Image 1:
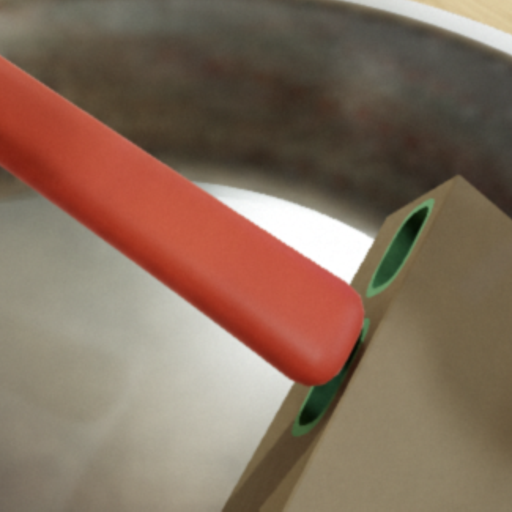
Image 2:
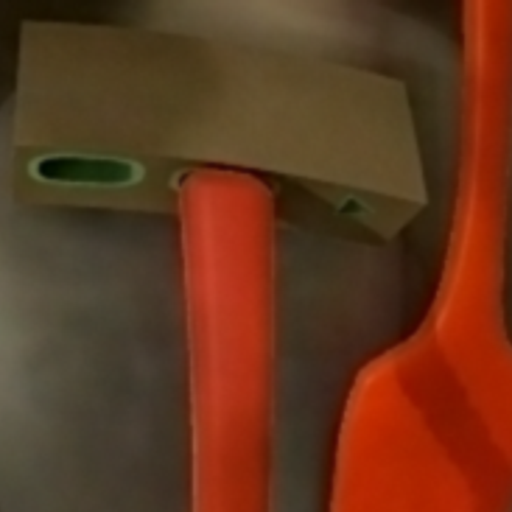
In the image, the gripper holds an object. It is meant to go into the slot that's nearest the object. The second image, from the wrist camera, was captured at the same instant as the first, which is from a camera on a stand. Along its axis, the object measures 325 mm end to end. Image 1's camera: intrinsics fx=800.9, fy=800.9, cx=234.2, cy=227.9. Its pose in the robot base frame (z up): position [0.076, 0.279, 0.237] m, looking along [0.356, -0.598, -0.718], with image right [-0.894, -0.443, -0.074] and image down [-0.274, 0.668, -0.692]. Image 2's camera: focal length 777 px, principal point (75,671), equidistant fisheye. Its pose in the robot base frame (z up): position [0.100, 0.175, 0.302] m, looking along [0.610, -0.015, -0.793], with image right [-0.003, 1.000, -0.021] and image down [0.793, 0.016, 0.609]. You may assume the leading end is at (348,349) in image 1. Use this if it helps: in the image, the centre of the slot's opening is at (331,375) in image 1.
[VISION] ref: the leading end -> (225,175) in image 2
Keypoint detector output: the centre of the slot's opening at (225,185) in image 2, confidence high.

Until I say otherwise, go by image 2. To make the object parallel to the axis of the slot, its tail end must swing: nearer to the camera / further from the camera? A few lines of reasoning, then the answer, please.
If it were straight, the object would be seen about 56° from end-on
It's seen about 62° from end-on
Its tail end leans 62 - 56 = 6° further from the camera, so its leading end points nearer to the camera
Answer: nearer
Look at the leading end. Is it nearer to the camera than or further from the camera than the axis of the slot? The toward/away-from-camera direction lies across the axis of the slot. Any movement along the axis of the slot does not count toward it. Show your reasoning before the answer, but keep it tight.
Image 2: leading end at (225,175), slot at (225,185)
Image 1: leading end at (348,349), slot at (331,375)
Let g be the gap along the axis, d the offset away from image 2's camera, and s the offset to the right in image 2
s ≈ 0.1 mm
In image 2 it looks -2.3 mm out along the axis: 0.83 g + 0.55 d = -2.3
In image 1 it looks -5.1 mm across the axis (down is positive): 0.7 d + 0.72 s = -5.1
Solving: g = 2.1 mm, d = -7.4 mm
Answer: nearer
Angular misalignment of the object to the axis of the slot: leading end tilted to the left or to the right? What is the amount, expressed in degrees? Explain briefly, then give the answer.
Leading end at (225,175)
50 mm back along its center line: (231,390)
If it were straight, that would be at (235,383)
The difference has a component of 4.4 px to the left
At about 4.96 px/mm, that's 4.4 / 4.96 = 0.9 mm
Its tail end leans asin(0.9 / 50) = 1° that way, so its leading end points to the right
Answer: right, 1 degree
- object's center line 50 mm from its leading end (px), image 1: (104,181)
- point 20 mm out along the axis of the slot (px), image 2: (229,258)
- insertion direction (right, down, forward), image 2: [0.02, -1.00, -0.04]
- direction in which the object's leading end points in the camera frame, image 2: [0.01, -0.99, -0.15]
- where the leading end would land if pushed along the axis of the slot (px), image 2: (224,167)
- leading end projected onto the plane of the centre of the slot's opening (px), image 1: (358,357)
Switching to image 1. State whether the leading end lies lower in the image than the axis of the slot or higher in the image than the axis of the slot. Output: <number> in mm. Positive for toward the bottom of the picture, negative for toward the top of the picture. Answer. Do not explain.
-5.2
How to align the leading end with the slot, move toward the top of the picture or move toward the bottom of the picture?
down
